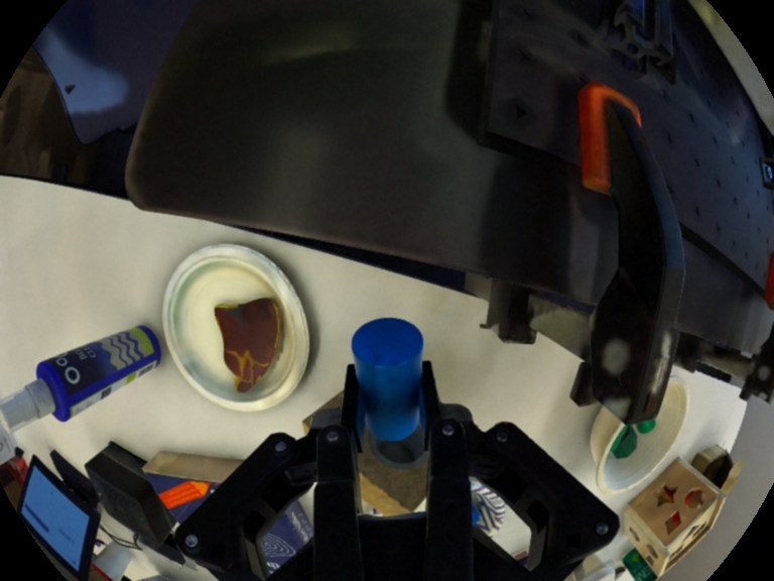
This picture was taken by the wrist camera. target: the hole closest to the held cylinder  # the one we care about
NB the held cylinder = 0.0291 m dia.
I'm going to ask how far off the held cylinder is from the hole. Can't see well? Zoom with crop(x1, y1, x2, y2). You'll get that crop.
crop(320, 280, 540, 500)
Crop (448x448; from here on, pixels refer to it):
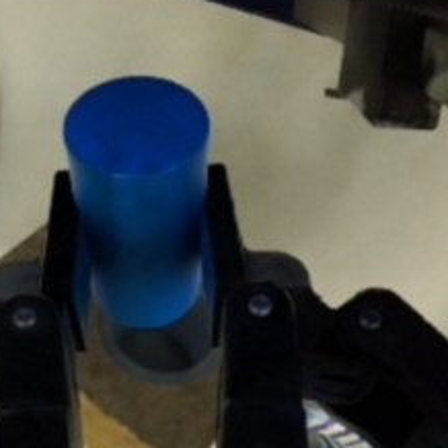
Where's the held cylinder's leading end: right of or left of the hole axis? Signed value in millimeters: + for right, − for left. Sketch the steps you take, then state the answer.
Leading end at (145, 281), hole at (164, 324)
Gap along the axis ≈ 20.7 mm
Pushed straight in, it lands at (137, 316)
Its miss has a component of 28.7 px left
Scale that way ≈ 3.42 px/mm
Offset = 28.7 / 3.42 = 8.4 mm
Answer: -8.4
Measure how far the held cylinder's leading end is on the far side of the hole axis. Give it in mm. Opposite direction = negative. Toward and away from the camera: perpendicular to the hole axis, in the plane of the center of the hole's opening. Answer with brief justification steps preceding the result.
Leading end at (145, 281), hole at (164, 324)
Gap along the axis ≈ 20.7 mm
Pushed straight in, it lands at (137, 316)
Its miss has a component of 0.8 px away from the camera
Scale that way ≈ 2.92 px/mm
Offset = 0.8 / 2.92 = 0.3 mm
Answer: 0.3
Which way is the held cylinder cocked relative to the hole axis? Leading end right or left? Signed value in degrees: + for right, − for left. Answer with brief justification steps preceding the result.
Leading end at (145, 281)
50 mm back along its center line: (136, 155)
If it were straight, that would be at (175, 158)
The difference has a component of 37.5 px left
At about 4.83 px/mm, that's 37.5 / 4.83 = 7.8 mm
Its tail end leans asin(7.8 / 50) = 9° that way, so its leading end points right
Answer: 9
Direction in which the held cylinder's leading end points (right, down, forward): [0.05, 0.83, 0.56]
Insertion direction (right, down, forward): [-0.11, 0.82, 0.56]
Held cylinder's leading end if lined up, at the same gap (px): (176, 290)
